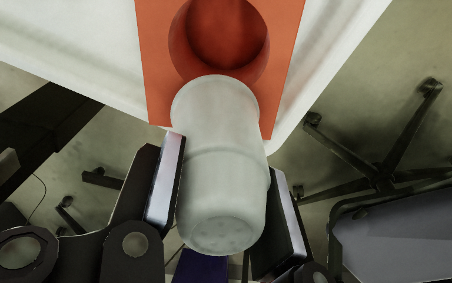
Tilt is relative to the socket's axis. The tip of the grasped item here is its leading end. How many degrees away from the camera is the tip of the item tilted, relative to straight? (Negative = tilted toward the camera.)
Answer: 4°

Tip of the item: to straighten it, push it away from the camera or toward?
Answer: Toward

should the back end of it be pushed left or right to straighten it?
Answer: left

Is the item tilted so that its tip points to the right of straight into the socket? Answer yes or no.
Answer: no

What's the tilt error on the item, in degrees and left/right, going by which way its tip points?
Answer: 8° left

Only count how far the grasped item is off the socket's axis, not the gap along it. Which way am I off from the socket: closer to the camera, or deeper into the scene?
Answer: Deeper into the scene.

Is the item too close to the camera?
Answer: No.

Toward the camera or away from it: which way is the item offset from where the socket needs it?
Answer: Away
